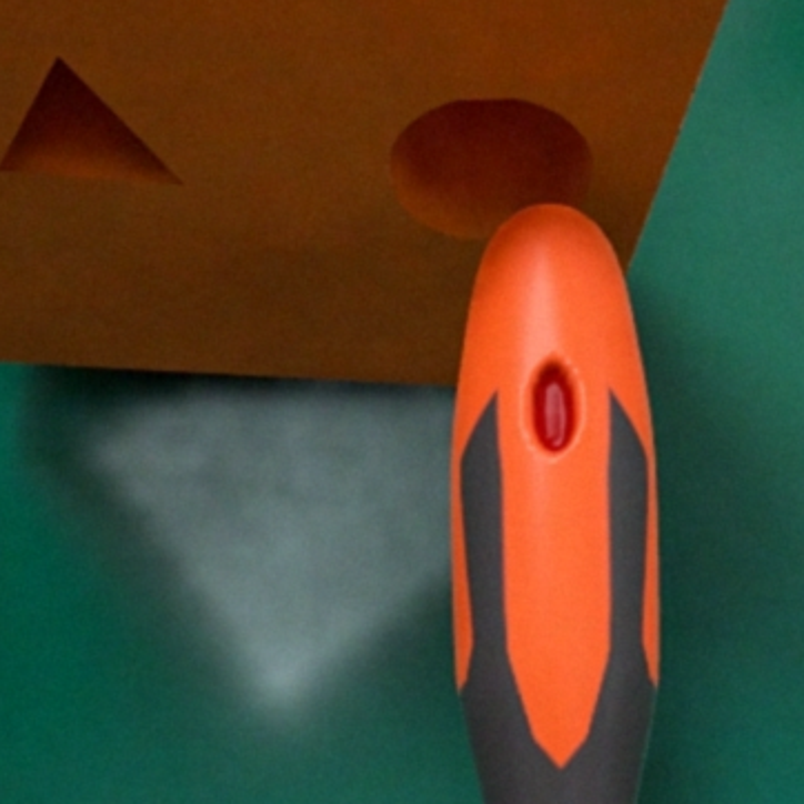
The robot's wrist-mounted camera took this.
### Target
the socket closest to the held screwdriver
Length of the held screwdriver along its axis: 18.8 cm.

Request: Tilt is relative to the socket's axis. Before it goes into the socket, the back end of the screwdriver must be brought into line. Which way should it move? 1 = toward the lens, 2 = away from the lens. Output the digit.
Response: 1
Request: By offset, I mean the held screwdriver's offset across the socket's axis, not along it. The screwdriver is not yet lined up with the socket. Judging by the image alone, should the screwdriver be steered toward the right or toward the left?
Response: Toward the left
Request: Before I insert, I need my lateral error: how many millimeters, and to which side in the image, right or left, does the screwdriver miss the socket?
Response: 7.2 mm, right
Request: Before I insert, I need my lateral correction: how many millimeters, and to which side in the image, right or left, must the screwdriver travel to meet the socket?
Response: 7.2 mm, left
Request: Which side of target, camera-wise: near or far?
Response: Near.
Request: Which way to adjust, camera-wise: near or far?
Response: Far.
